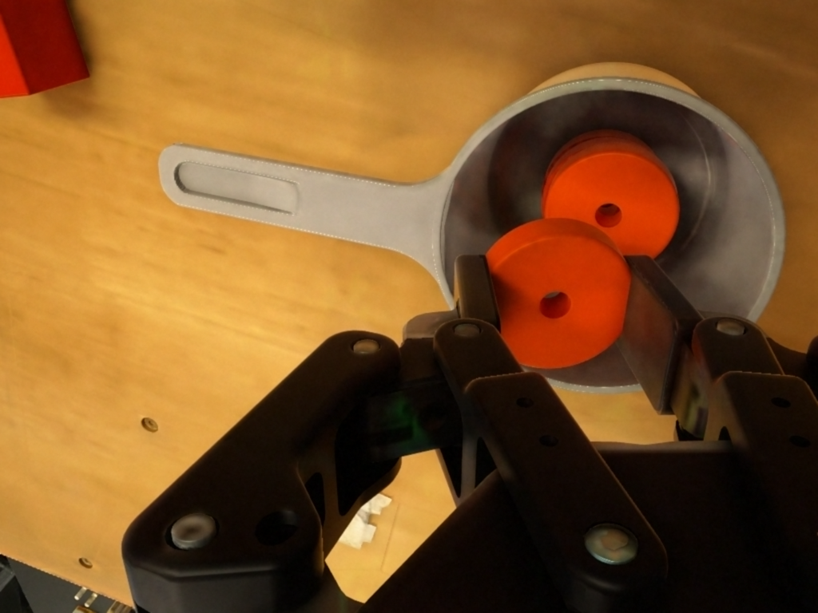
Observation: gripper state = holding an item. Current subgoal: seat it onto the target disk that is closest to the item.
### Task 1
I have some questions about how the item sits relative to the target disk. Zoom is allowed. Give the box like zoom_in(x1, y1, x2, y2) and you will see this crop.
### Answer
zoom_in(340, 40, 680, 380)
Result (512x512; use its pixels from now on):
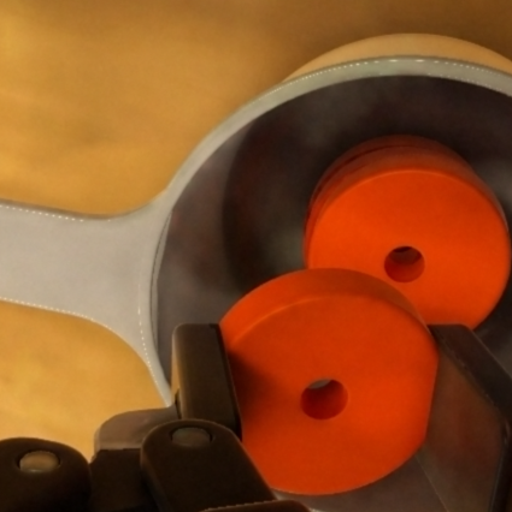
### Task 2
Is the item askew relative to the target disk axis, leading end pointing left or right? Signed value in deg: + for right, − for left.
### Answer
-15
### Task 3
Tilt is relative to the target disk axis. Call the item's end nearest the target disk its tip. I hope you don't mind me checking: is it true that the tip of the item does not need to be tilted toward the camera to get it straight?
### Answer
Yes
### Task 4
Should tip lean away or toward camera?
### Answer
away
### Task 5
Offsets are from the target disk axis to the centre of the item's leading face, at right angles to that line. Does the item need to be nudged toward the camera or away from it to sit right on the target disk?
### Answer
Toward it
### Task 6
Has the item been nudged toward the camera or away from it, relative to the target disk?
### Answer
Away from it
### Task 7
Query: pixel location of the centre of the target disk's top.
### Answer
[406, 264]
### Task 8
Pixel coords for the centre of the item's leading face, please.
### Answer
[315, 369]
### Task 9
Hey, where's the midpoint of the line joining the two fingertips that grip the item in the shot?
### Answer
[314, 376]
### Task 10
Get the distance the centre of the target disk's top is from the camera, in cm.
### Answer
20.8 cm
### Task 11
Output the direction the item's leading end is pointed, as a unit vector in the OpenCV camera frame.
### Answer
[0.00, -0.52, 0.85]
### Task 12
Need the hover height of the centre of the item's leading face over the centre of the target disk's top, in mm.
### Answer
38.1 mm
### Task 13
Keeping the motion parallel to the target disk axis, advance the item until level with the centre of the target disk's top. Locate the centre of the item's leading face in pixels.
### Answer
[334, 283]
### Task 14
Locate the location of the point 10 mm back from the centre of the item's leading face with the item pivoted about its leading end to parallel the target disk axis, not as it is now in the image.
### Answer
[309, 397]
